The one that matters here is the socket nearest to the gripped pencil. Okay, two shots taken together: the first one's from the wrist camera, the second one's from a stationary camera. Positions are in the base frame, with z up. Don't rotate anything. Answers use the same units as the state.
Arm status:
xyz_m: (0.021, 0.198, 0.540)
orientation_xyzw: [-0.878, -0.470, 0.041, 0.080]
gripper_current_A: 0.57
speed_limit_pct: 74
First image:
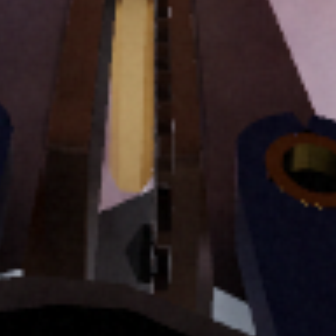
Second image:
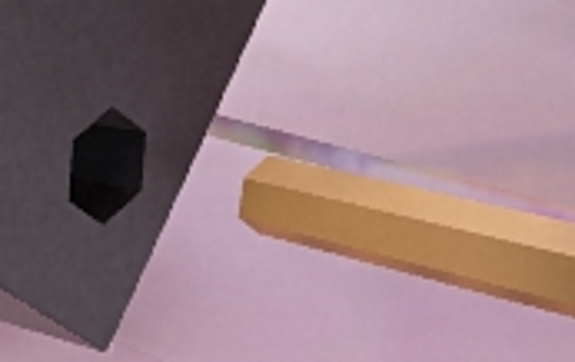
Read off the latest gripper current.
0.57 A
